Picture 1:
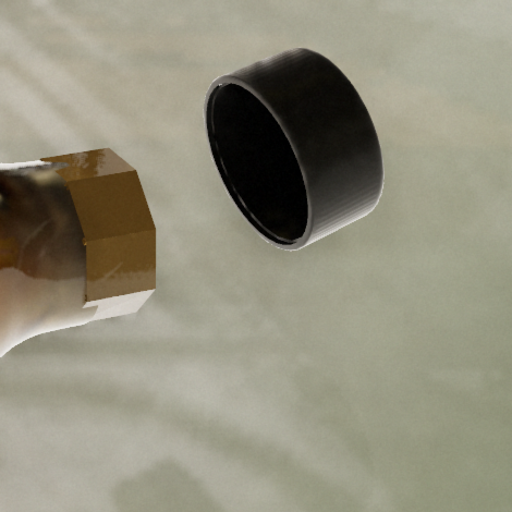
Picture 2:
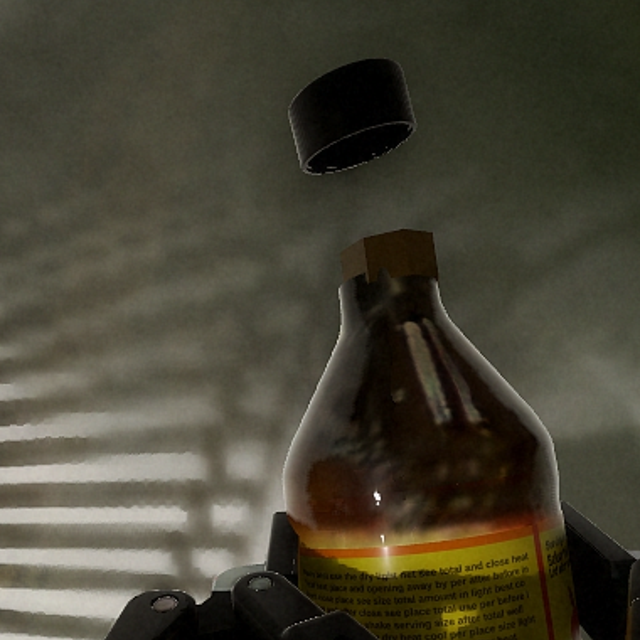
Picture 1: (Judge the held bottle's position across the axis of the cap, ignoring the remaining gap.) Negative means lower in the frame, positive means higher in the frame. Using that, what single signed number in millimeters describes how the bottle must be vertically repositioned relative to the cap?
+1 mm

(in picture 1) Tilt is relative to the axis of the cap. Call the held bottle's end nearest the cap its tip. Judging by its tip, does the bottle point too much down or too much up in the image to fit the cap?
down

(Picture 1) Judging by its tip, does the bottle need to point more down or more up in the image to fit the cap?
up
